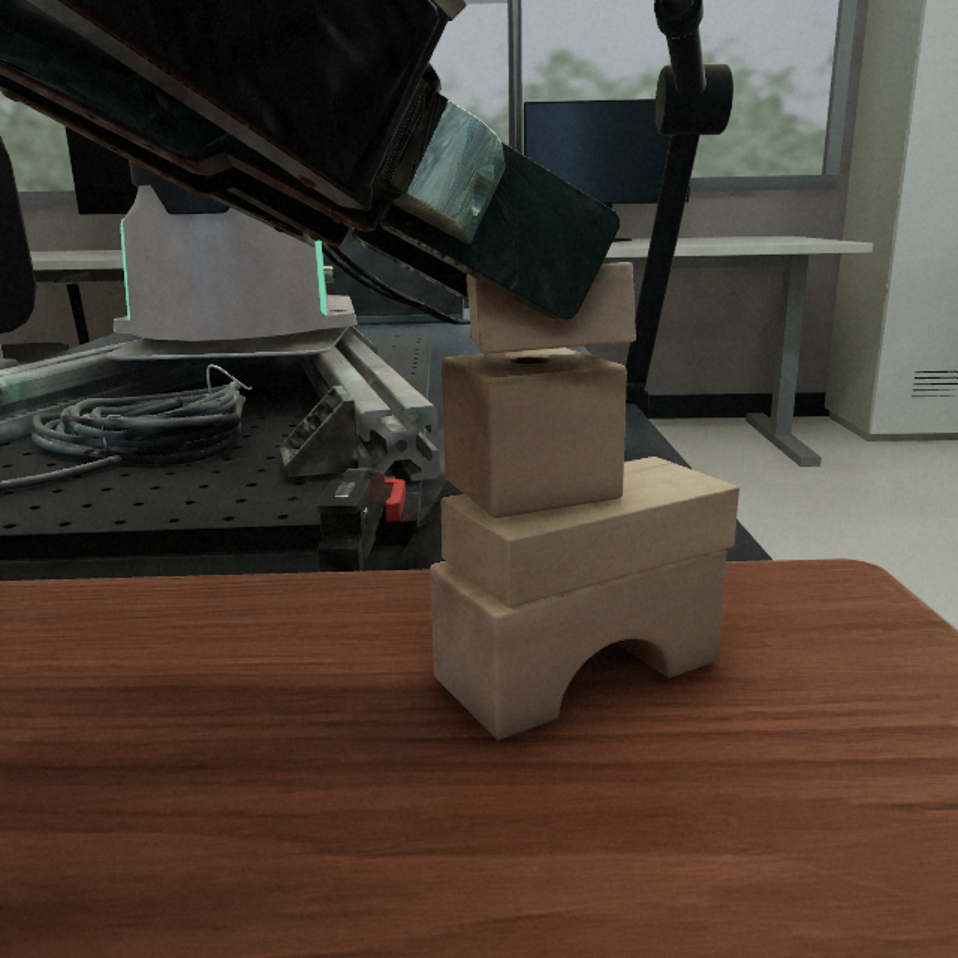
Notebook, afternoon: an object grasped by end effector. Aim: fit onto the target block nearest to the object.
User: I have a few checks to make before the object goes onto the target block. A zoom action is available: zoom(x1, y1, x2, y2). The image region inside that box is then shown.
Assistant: zoom(410, 170, 830, 590)
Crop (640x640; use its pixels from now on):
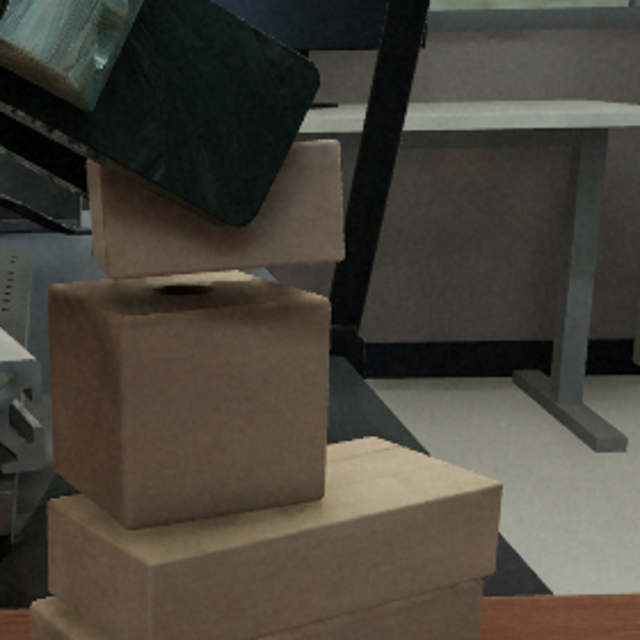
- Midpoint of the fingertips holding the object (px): [224, 158]
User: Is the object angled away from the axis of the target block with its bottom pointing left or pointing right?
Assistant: Right
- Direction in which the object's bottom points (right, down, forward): [0.07, 0.97, 0.23]
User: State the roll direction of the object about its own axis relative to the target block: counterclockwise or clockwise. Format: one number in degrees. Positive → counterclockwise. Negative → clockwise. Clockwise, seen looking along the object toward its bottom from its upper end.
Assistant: -17
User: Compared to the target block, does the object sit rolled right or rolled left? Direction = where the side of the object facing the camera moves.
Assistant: Left
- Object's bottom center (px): [209, 263]
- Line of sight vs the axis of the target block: 80°
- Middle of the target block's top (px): [183, 289]
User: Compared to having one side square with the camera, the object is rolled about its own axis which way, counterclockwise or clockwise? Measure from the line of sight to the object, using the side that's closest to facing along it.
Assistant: Counterclockwise
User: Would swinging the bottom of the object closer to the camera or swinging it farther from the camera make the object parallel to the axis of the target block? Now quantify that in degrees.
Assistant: Farther, 4°
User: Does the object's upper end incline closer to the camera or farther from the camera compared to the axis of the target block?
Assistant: Farther
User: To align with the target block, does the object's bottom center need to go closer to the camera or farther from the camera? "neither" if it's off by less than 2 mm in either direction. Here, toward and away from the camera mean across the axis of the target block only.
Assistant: Farther
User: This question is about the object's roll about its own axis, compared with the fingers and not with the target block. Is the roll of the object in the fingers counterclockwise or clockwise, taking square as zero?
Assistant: Clockwise
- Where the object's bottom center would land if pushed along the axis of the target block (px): [209, 298]
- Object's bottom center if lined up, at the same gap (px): [183, 255]
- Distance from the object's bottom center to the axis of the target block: 8.1 mm
